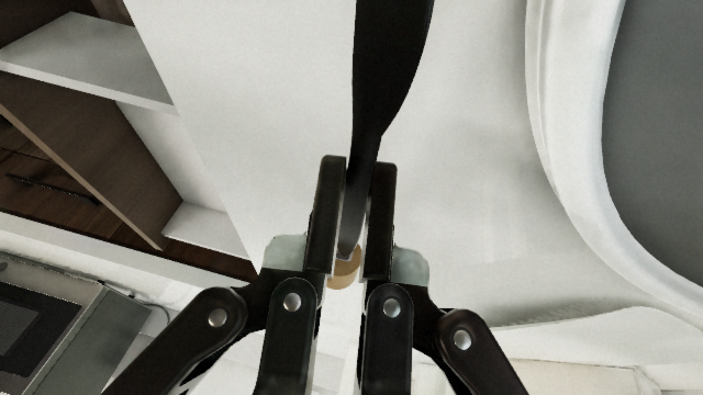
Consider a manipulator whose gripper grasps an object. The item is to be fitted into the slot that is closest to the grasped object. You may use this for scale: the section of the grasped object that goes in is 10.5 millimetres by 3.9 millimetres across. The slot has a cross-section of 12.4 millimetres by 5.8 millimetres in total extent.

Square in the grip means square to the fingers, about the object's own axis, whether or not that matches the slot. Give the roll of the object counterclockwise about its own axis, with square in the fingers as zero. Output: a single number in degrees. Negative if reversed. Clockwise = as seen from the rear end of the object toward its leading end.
-9
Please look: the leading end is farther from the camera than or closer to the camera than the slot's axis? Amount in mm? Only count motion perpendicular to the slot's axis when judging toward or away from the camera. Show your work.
Leading end at (344, 254), slot at (339, 253)
Gap along the axis ≈ 1.6 mm
Pushed straight in, it lands at (344, 255)
Its miss has a component of 0.4 px closer to the camera
Scale that way ≈ 1.59 px/mm
Offset = 0.4 / 1.59 = 0.3 mm
Final answer: closer, 0.3 mm
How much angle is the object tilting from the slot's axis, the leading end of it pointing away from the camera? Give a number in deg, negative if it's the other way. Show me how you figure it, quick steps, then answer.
If it were straight, the object would be seen about 23° from end-on
It's seen about 22° from end-on
Its rear end leans 23 - 22 = 1° closer to the camera, so its leading end points farther from the camera
Final answer: 1
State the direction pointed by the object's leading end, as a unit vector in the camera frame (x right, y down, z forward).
[-0.08, 0.55, 0.83]
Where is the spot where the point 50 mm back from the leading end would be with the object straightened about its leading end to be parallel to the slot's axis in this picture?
(353, 209)
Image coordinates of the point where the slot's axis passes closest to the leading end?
(339, 252)
